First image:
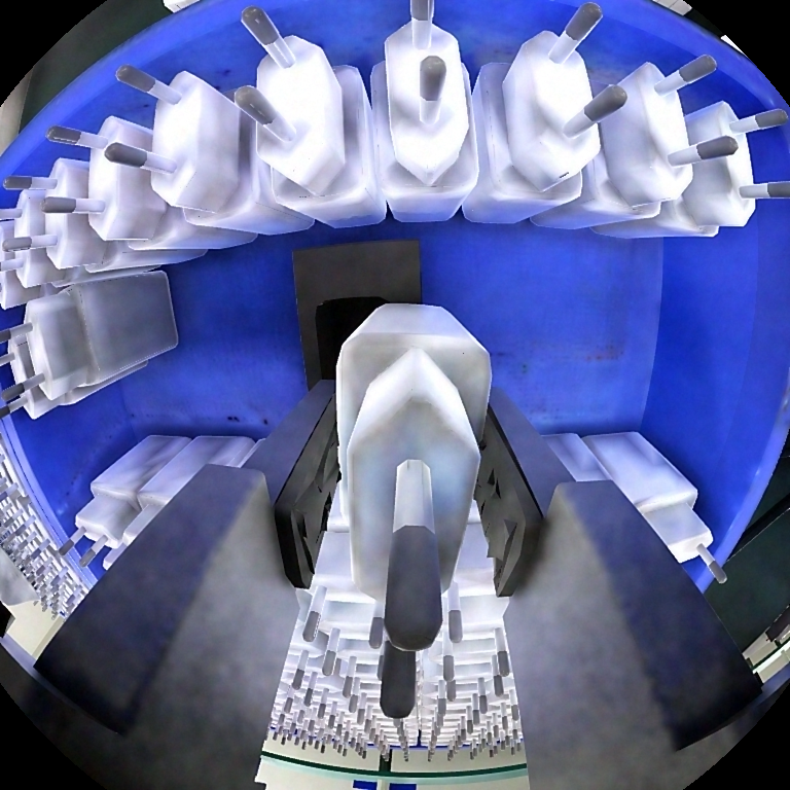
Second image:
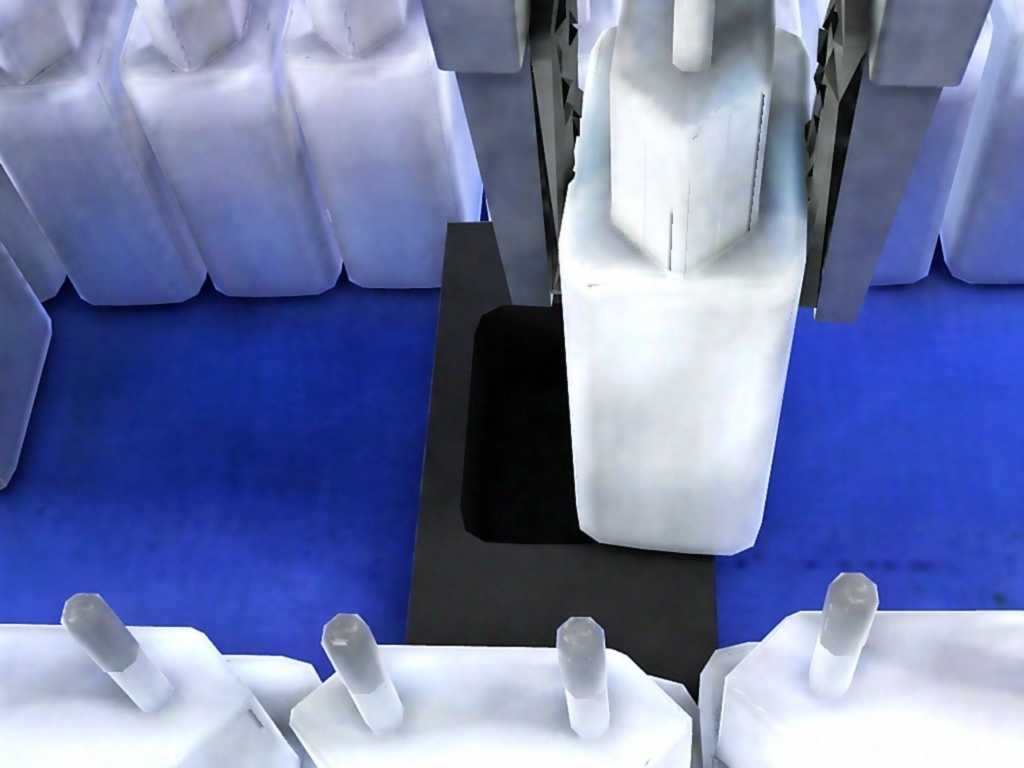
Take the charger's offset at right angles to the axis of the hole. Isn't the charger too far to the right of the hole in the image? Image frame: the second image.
Yes

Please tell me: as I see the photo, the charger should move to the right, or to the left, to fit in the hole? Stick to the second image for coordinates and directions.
To the left

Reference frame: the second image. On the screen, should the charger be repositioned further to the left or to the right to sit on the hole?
It should be repositioned further to the left.

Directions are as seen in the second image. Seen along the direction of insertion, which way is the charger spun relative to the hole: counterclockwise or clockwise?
It's spun clockwise.

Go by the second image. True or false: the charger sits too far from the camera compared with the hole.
False

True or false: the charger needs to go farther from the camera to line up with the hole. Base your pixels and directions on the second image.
True

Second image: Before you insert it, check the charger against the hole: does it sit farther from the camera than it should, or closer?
Closer
